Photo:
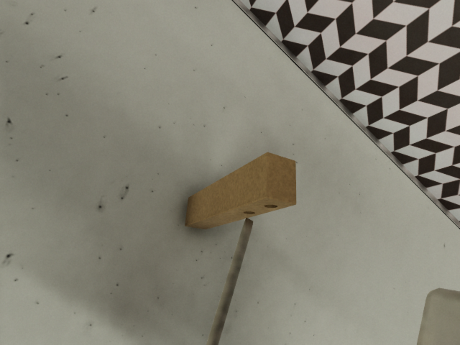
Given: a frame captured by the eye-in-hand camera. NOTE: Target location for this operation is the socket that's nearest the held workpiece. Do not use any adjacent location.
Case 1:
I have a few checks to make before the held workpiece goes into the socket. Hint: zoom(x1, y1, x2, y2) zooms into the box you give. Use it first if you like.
zoom(180, 190, 290, 300)
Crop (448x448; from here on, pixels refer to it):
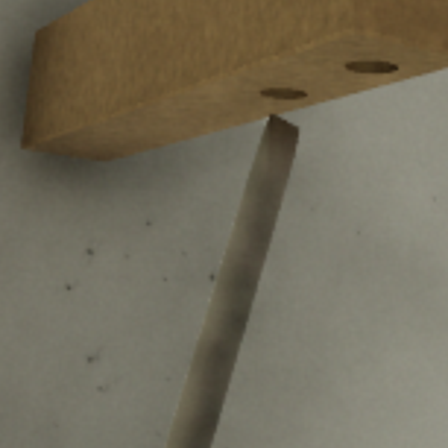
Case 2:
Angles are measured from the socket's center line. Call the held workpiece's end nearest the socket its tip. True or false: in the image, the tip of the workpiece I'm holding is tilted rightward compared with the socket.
True
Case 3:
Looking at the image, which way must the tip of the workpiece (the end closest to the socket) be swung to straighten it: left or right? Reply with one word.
left
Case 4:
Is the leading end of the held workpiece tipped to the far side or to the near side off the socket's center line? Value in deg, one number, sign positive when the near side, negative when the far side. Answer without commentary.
-8.6
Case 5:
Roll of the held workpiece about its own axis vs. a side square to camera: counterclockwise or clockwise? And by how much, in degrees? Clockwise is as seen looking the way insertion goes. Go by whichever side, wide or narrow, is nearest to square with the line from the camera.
Can't tell exactly from this view: somewhere between 47.0° clockwise and 12.0° clockwise. I'd look again from closer, or from another side.
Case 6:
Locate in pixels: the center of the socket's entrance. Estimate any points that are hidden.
x=283, y=93
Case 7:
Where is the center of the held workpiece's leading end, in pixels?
x=285, y=121
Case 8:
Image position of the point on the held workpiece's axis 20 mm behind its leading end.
x=237, y=281
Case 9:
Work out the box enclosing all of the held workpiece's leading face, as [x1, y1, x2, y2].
[268, 112, 302, 129]
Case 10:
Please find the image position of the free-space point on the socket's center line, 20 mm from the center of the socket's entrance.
x=275, y=262
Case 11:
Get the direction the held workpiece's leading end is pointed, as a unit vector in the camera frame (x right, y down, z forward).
[0.31, -0.83, 0.46]
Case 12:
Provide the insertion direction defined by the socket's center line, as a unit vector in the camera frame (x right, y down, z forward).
[0.07, -0.93, 0.35]
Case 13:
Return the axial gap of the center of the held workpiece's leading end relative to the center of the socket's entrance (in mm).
3 mm
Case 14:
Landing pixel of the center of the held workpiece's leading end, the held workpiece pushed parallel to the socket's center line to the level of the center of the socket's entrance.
x=286, y=94
